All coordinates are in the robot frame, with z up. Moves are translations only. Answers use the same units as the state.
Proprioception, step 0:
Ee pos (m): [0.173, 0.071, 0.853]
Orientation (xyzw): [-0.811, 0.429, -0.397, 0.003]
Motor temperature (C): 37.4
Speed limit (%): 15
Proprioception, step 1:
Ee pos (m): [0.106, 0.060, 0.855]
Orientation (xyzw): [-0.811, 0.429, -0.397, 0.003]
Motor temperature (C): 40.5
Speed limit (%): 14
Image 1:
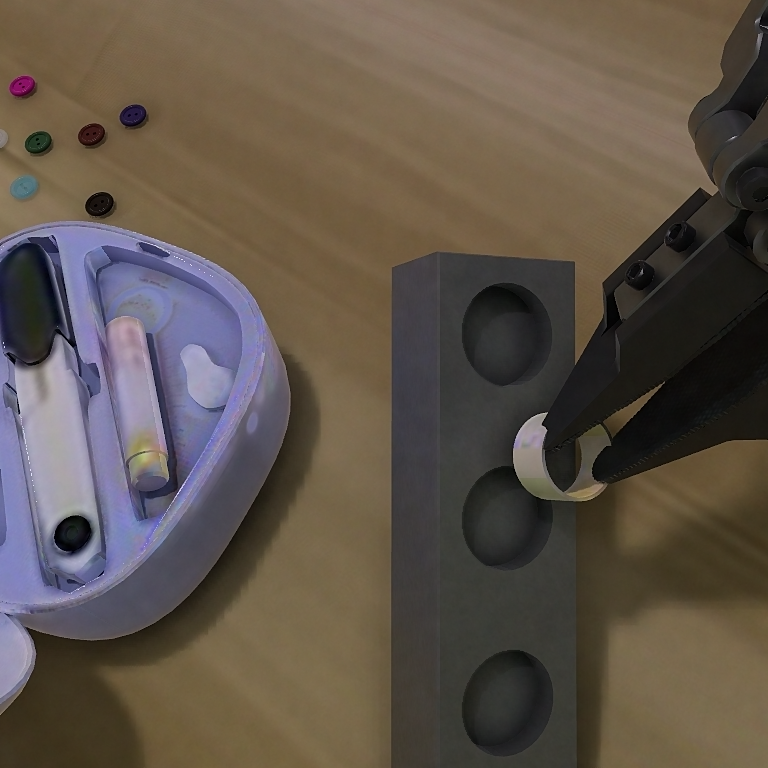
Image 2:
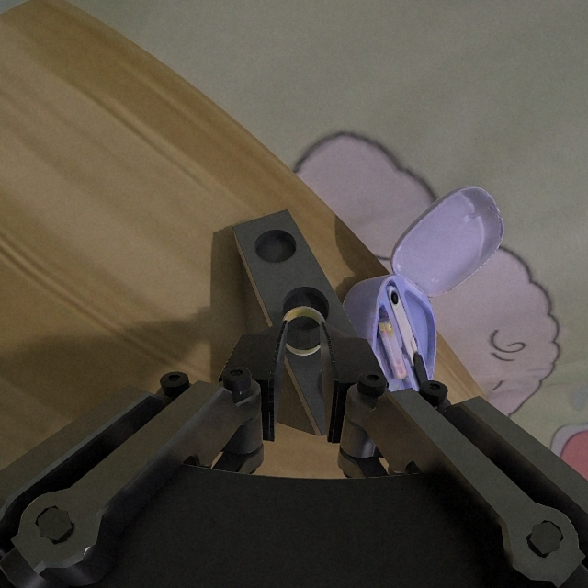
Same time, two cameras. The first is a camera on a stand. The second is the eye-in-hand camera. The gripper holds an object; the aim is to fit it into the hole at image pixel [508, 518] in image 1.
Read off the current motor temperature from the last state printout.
40.5 C
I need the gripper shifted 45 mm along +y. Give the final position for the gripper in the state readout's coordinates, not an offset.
[0.106, 0.105, 0.855]
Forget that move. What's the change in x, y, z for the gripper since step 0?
[-0.067, -0.011, 0.002]
